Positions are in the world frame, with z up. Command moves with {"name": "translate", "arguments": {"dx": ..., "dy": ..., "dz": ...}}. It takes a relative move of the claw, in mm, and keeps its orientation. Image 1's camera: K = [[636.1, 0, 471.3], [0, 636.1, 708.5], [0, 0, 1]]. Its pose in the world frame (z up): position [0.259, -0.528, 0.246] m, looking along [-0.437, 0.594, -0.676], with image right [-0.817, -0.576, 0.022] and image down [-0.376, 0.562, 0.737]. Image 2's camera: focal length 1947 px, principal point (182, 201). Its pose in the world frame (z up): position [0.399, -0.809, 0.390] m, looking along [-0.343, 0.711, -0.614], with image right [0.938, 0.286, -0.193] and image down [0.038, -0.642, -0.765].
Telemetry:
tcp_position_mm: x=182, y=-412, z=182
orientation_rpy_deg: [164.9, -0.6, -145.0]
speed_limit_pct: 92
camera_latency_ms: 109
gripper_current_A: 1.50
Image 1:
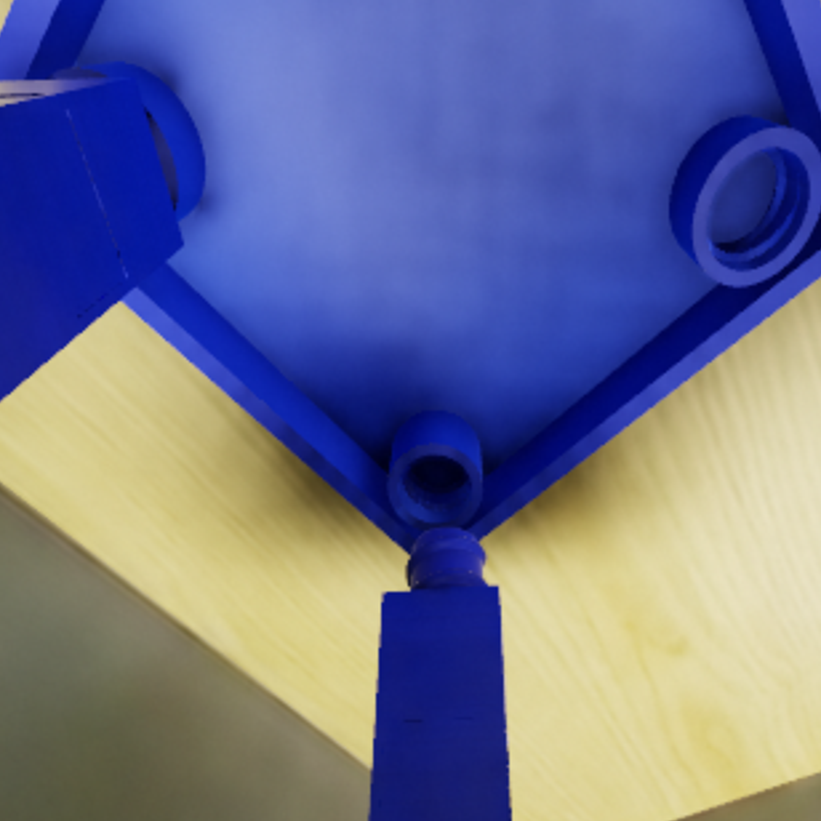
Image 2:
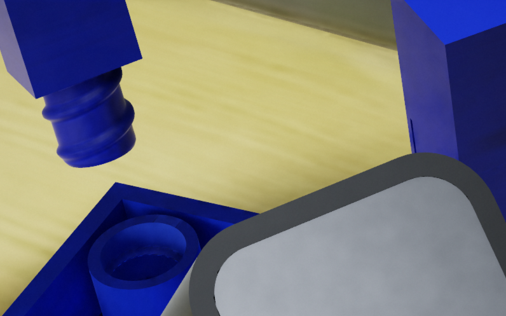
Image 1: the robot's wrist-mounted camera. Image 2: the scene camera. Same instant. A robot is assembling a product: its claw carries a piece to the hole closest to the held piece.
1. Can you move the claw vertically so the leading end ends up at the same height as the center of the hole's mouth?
{"name": "translate", "arguments": {"dx": 0, "dy": 0, "dz": -39}}
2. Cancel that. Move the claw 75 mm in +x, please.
{"name": "translate", "arguments": {"dx": 75, "dy": 0, "dz": 0}}
